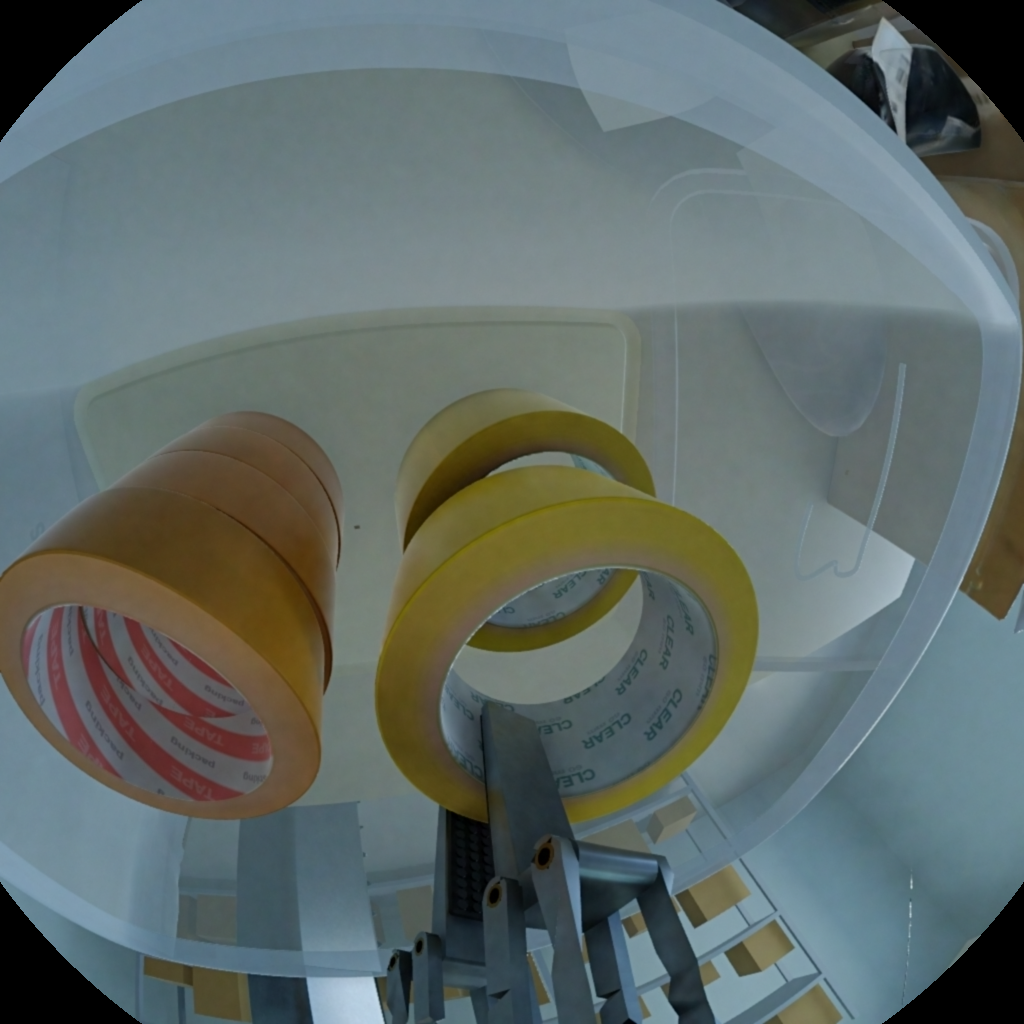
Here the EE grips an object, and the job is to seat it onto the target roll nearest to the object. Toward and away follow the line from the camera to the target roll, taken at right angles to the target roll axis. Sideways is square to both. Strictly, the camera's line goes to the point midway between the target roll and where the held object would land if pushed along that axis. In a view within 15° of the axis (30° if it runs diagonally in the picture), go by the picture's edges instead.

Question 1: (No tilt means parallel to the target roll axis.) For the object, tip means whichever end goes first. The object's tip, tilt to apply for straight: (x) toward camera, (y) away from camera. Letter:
x

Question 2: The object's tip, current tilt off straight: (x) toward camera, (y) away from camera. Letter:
y

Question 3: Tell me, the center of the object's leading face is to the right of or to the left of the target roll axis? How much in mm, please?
Left, 15 mm

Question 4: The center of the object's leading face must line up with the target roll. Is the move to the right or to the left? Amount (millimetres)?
Right, 15 mm

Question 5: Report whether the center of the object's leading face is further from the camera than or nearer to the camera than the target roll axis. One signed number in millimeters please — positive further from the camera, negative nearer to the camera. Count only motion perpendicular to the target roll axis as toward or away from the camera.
12

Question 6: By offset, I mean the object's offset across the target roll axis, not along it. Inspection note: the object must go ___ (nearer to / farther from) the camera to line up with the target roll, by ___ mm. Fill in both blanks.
Nearer to, 12 mm
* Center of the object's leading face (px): (541, 612)
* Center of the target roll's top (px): (542, 548)
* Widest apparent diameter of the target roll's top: 271 px
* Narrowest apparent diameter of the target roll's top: 223 px
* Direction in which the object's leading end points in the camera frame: [-0.17, -0.23, 0.96]
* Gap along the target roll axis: 20 mm
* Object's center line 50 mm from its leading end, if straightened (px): (595, 701)
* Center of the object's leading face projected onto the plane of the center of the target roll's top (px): (525, 585)
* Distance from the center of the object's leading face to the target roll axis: 19 mm
